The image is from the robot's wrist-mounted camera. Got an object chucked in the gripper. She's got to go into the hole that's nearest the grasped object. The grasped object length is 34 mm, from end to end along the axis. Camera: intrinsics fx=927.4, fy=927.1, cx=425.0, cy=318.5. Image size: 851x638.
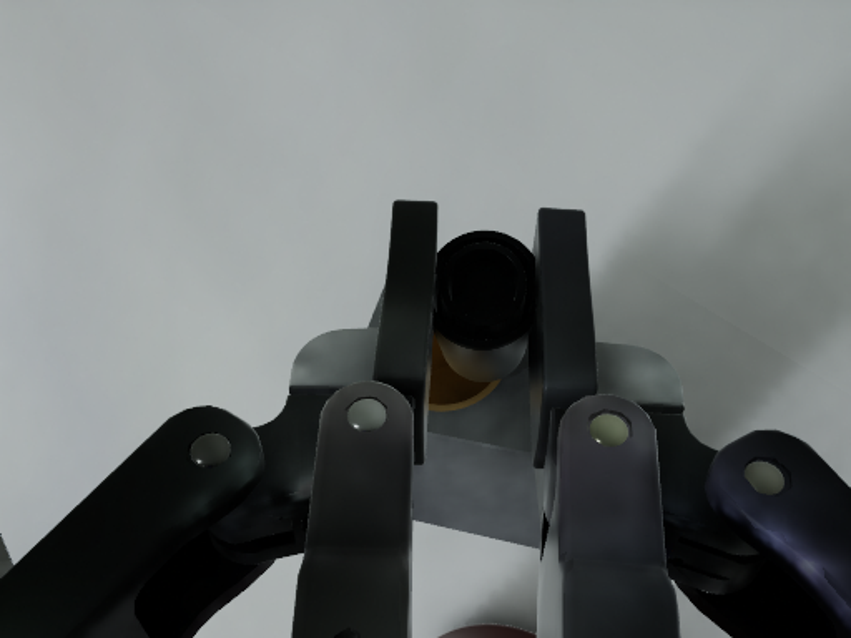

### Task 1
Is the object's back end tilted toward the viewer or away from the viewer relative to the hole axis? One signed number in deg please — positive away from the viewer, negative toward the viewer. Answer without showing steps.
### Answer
-20.2
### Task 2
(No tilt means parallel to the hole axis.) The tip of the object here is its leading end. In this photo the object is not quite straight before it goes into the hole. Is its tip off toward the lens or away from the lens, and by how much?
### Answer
Away from the lens, 20.2°
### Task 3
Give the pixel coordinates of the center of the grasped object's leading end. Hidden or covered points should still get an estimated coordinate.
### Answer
(483, 340)
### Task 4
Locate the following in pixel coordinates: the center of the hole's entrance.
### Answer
(446, 355)
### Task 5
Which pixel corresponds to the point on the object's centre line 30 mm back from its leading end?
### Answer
(484, 290)
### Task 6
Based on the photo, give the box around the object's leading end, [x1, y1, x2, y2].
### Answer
[440, 298, 526, 383]
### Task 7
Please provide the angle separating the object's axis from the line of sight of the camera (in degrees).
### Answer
15.3°
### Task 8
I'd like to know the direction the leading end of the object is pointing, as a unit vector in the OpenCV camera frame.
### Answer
[0.06, 0.29, 0.96]
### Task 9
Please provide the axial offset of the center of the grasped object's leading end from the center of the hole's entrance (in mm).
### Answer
4 mm
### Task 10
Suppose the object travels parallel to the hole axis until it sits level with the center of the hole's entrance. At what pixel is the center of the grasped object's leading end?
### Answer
(485, 350)
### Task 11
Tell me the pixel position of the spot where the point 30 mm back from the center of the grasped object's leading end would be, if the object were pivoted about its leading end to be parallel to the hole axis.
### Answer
(467, 236)
